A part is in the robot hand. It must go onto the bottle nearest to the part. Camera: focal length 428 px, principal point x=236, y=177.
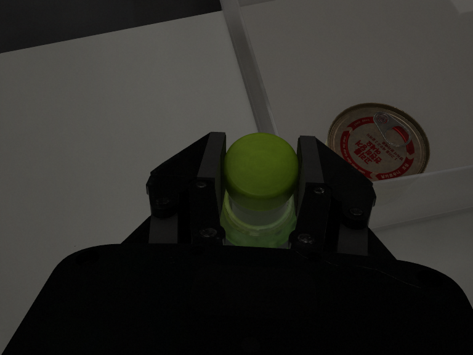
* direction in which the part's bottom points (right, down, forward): [0.03, 0.43, 0.90]
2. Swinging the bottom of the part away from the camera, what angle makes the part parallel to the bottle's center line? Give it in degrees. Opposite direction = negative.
-0.8
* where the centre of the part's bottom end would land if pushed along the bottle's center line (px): x=260, y=179
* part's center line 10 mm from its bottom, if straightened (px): x=261, y=165
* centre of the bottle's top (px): x=259, y=187
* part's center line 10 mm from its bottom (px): x=260, y=166
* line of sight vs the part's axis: 25.8°
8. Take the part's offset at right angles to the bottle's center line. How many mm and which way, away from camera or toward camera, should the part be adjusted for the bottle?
3.5 mm toward the camera.
